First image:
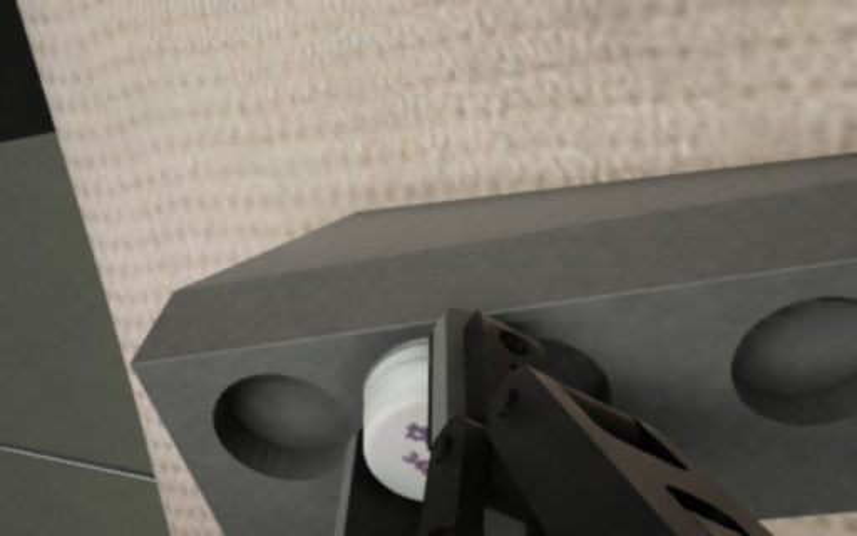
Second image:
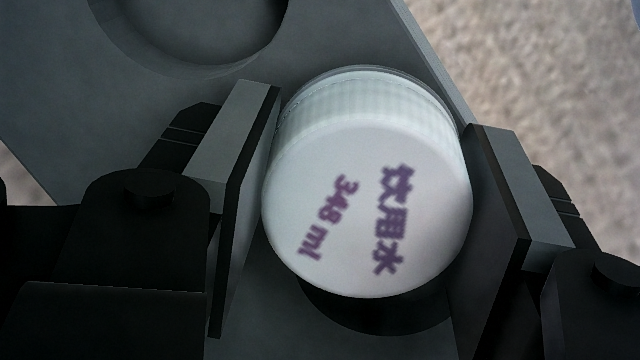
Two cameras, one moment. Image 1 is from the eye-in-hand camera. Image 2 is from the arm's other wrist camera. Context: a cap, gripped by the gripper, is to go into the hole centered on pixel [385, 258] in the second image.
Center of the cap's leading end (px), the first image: [434, 393]
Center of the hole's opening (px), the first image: [532, 399]
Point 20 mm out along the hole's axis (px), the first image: [532, 465]
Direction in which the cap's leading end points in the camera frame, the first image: [0.01, -0.55, 0.84]
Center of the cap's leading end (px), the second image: [364, 155]
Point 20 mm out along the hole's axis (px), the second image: [383, 322]
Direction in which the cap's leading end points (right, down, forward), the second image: [0.07, -0.47, 0.88]
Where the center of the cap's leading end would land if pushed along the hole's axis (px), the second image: [365, 147]
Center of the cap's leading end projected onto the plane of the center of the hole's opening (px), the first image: [436, 381]
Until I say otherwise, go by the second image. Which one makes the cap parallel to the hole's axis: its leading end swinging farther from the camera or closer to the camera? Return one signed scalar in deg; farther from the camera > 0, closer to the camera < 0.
+5
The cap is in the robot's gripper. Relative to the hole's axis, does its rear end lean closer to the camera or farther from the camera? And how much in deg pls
Farther, 5°
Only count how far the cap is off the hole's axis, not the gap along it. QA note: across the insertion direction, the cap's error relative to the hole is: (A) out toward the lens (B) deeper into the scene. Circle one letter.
A
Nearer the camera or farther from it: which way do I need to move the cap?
Farther from it.
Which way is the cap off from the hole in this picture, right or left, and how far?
Left, 4.8 mm
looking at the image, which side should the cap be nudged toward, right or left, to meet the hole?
right
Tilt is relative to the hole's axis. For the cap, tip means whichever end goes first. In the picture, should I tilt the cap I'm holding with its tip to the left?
No
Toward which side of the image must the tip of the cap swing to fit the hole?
Right
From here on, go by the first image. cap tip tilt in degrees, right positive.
-5
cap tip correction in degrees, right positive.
5
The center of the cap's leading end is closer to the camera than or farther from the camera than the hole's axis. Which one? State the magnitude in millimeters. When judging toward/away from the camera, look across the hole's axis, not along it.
Closer, 3.0 mm
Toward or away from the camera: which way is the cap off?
Toward the camera
